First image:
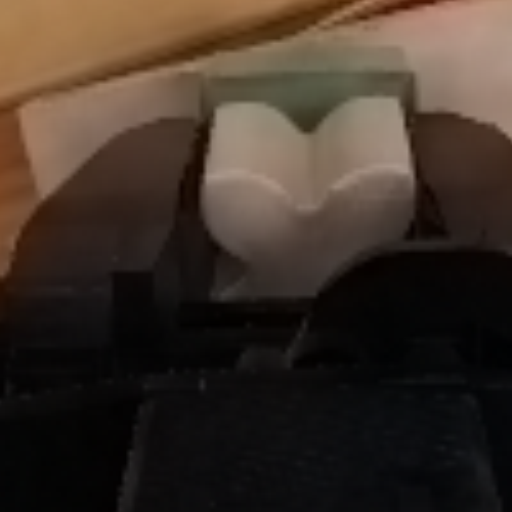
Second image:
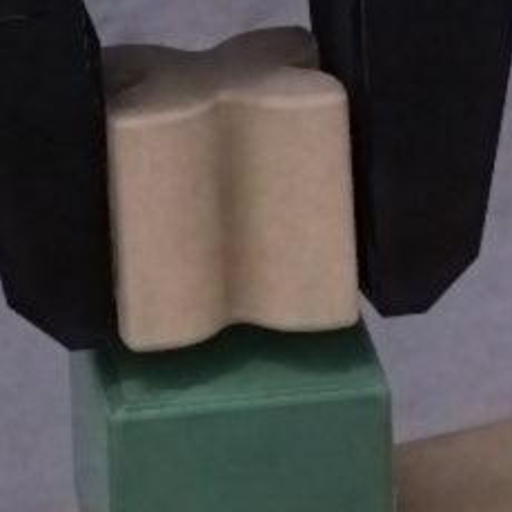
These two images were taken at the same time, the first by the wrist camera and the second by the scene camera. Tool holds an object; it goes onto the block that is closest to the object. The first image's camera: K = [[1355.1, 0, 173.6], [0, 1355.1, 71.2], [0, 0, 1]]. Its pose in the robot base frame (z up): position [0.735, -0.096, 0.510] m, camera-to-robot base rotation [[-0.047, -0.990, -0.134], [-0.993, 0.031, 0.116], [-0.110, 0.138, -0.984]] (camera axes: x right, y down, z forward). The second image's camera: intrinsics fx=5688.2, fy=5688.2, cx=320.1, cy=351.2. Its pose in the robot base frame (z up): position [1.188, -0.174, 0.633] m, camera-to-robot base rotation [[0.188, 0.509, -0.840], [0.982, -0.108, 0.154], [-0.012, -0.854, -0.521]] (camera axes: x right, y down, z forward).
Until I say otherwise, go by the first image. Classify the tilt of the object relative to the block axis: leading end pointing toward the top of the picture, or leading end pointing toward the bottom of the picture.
Up
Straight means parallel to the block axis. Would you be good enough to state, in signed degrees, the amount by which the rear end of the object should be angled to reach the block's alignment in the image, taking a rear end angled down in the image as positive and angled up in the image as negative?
-10°
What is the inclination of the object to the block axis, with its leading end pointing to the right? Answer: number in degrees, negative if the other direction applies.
-1
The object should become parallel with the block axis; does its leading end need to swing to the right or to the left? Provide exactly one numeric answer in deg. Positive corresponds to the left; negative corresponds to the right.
-1
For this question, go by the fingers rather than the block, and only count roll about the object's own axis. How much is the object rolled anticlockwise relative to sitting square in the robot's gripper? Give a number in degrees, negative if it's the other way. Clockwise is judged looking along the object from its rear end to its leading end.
-1
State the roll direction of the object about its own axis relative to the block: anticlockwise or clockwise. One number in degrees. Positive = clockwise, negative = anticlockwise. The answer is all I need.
0
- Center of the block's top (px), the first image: (311, 179)
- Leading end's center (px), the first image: (309, 183)
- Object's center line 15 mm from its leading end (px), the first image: (309, 232)
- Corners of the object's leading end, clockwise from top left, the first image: (212, 98), (402, 93), (403, 267), (221, 269)
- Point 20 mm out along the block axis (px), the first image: (309, 216)
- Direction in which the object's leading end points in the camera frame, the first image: [0.09, -0.31, 0.94]
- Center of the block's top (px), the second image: (224, 322)
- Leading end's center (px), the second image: (226, 302)
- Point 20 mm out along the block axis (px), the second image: (220, 152)
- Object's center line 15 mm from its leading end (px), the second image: (217, 164)
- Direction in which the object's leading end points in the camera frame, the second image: [0.05, 0.93, 0.36]
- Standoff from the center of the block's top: 2 mm
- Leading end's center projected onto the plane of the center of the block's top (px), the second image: (227, 322)
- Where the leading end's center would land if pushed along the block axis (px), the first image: (309, 179)
